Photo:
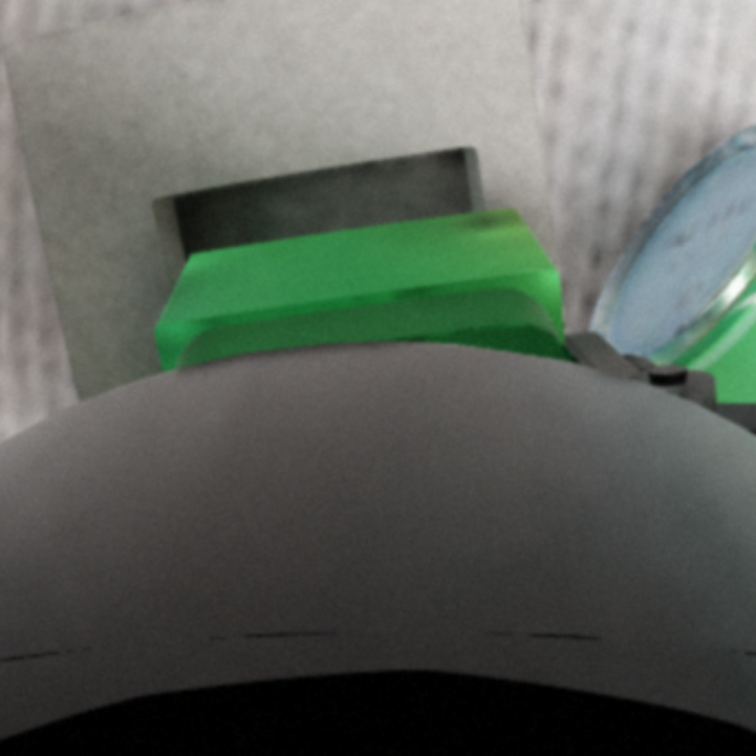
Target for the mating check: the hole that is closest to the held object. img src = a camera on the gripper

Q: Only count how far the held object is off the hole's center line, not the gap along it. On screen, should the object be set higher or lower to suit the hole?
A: higher
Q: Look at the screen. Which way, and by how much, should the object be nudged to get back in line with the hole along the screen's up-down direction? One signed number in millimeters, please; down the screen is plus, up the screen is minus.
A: -9.5 mm
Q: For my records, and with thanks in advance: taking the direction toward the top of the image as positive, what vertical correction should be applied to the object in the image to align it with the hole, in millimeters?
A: +9.5 mm
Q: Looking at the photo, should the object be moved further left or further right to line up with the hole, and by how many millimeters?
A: Further left, 7.1 mm
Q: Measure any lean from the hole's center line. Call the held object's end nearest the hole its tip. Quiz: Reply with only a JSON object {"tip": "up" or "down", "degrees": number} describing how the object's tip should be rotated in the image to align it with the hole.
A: {"tip": "down", "degrees": 6}
